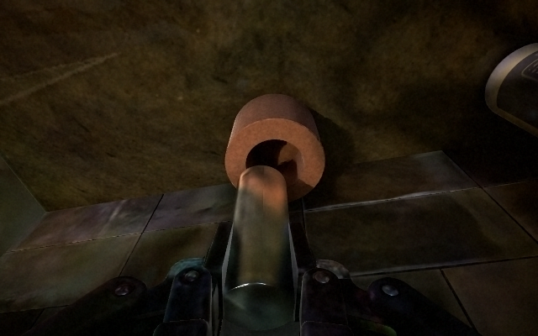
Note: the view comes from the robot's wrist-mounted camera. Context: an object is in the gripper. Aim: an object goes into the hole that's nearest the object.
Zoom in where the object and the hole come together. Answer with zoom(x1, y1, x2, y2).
zoom(120, 76, 380, 336)
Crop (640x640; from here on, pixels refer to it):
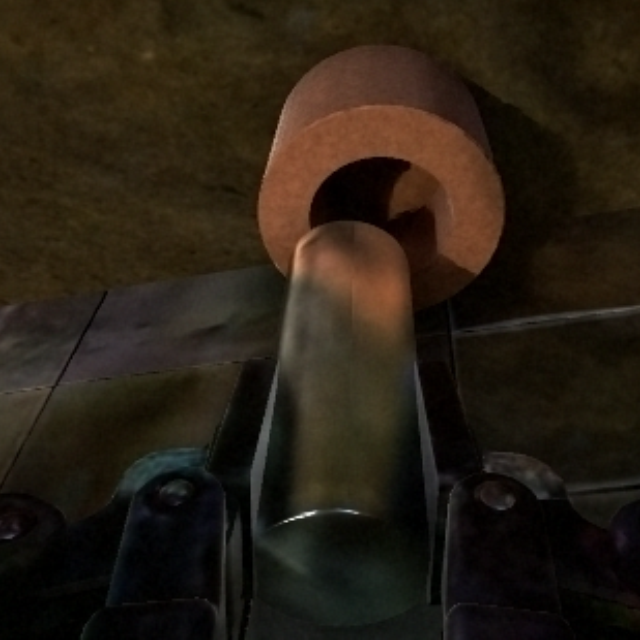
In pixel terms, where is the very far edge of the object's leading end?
(348, 316)
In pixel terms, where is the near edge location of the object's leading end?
(348, 218)
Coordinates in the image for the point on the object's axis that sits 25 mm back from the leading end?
(346, 338)
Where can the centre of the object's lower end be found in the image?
(348, 269)
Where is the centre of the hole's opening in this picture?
(381, 221)
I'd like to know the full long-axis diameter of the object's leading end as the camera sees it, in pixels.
120
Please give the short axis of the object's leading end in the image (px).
97
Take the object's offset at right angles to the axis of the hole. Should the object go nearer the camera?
Yes
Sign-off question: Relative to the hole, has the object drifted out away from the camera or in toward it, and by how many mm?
Out away from the camera, 12.7 mm
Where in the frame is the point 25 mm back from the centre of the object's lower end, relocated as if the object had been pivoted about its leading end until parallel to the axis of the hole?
(345, 339)
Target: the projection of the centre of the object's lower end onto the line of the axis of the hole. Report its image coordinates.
(381, 226)
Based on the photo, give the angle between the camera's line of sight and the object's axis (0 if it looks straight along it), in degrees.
35.4
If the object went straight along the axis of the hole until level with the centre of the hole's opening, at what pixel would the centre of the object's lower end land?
(349, 264)
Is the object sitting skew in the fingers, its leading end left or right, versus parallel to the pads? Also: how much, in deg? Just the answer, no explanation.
0.3° right
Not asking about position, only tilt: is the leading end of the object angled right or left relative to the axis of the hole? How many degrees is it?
0.4° left
